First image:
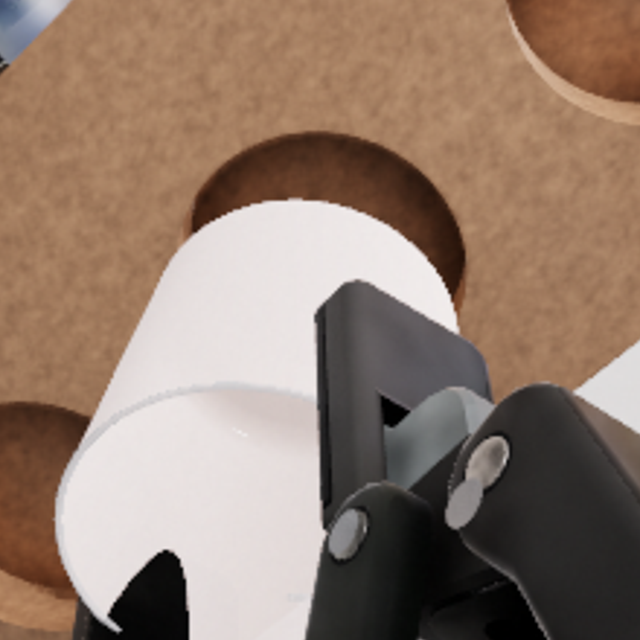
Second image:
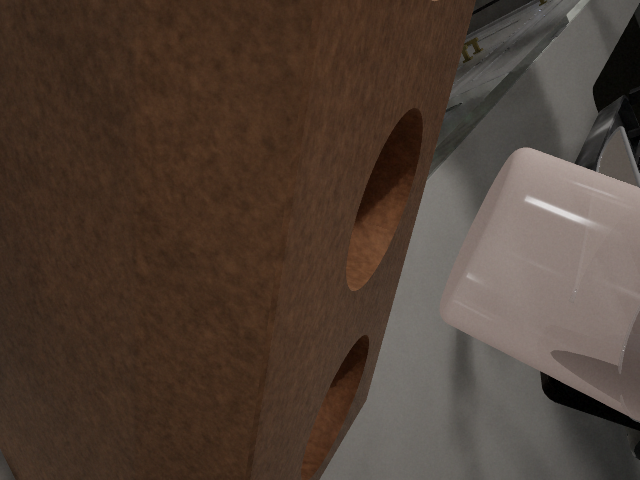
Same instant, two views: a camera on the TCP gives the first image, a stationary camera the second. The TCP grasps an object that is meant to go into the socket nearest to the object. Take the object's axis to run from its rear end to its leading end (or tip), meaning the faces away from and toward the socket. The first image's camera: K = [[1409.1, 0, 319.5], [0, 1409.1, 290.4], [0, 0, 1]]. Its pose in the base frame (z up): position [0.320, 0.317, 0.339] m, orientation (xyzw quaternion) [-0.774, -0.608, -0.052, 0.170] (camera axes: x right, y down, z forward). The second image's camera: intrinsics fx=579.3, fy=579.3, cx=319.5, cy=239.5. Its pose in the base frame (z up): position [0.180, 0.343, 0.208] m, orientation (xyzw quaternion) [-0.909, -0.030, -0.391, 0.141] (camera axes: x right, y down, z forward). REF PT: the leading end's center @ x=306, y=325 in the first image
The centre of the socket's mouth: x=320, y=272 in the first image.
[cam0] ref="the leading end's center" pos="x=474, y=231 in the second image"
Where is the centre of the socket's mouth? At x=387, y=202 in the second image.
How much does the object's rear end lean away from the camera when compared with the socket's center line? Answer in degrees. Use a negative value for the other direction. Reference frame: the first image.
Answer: 9.7
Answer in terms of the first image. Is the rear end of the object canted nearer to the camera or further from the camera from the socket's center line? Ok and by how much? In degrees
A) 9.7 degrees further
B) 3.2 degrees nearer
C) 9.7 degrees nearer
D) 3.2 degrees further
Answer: A
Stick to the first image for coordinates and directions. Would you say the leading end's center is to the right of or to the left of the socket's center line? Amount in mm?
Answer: 0.1 mm left
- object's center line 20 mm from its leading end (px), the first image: x=288, y=408
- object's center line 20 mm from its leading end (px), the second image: x=557, y=267
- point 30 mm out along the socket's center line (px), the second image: x=508, y=243
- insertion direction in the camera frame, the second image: [-0.89, -0.34, 0.31]
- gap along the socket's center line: 22.0 mm
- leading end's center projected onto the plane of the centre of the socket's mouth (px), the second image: x=387, y=201
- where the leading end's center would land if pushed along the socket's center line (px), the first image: x=320, y=270
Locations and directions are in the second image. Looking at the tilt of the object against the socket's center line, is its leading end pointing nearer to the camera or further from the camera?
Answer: nearer
